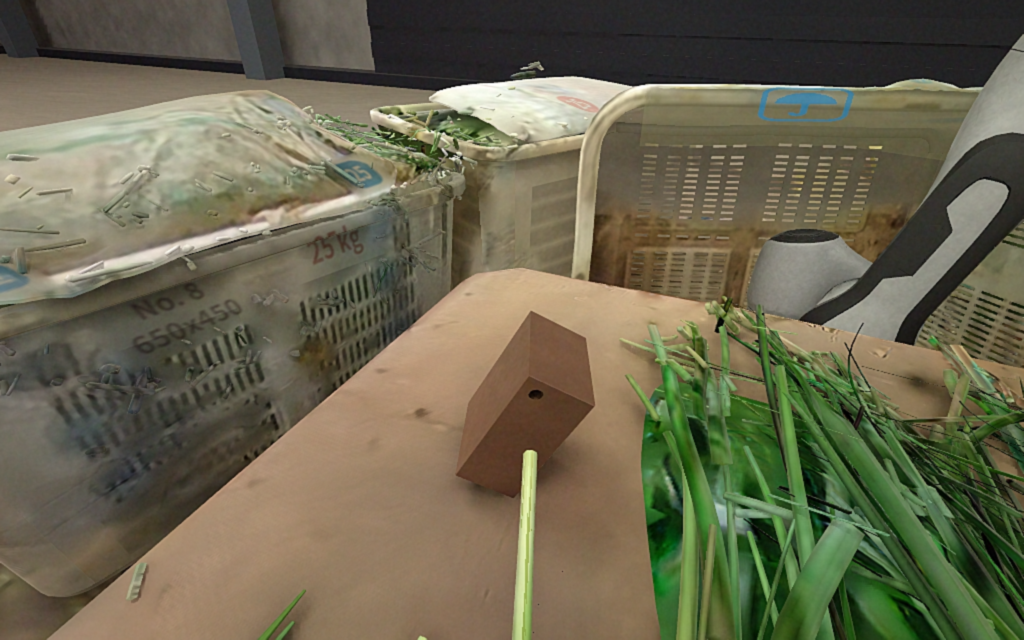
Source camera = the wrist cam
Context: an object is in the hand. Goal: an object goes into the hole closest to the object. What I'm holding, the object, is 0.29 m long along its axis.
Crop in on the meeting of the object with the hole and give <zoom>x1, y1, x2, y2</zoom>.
<zoom>440, 320, 630, 510</zoom>
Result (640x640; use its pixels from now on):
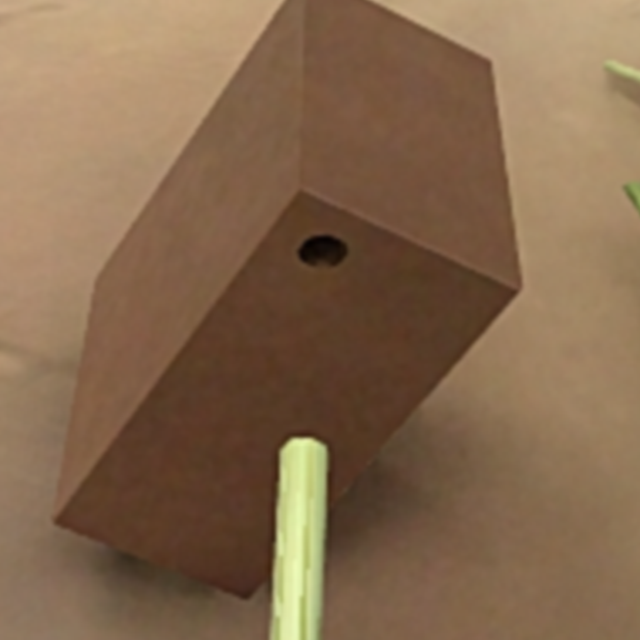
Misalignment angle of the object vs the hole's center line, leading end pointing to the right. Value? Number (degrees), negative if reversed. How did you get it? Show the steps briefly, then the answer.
Leading end at (304, 444)
10 mm back along its center line: (301, 519)
If it were straight, that would be at (303, 520)
The difference has a component of 1.7 px to the left
At about 9.99 px/mm, that's 1.7 / 9.99 = 0.2 mm
Its tail end leans asin(0.2 / 10) = 1° that way, so its leading end points to the right
Answer: 1
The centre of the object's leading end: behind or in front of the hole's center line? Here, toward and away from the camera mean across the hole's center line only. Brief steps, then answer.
Leading end at (304, 444), hole at (323, 251)
Gap along the axis ≈ 22.3 mm
Pushed straight in, it lands at (307, 298)
Its miss has a component of 46.8 px away from the viewer
Scale that way ≈ 6.52 px/mm
Offset = 46.8 / 6.52 = 7.2 mm
Answer: behind
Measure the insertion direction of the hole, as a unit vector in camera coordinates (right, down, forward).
[0.05, -0.54, 0.84]
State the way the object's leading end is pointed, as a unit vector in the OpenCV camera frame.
[0.07, -0.52, 0.85]
